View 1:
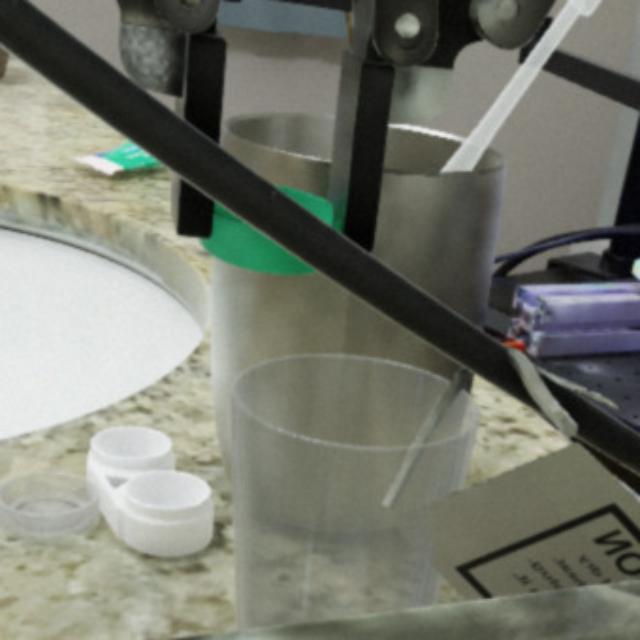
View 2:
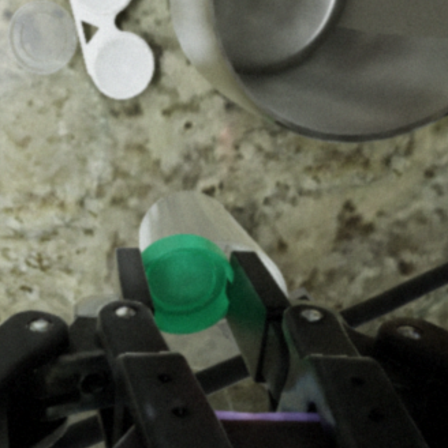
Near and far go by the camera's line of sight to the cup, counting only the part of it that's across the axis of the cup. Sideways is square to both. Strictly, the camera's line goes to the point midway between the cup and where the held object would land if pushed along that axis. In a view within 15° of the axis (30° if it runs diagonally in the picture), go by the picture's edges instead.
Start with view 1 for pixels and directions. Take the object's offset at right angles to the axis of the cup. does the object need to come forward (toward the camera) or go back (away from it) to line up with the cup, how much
forward, 20 mm
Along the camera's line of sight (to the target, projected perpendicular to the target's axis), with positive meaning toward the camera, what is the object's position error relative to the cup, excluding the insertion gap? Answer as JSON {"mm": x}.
{"mm": -20}
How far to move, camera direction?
20 mm toward the camera.
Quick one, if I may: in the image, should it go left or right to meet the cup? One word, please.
right
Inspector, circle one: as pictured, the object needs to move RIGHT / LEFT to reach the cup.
Right
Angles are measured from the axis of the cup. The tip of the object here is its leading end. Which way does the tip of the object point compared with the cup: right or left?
Left
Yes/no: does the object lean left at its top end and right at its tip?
no
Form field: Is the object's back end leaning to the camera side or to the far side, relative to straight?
The back end leans 5° to the camera side.
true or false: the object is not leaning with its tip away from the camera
false
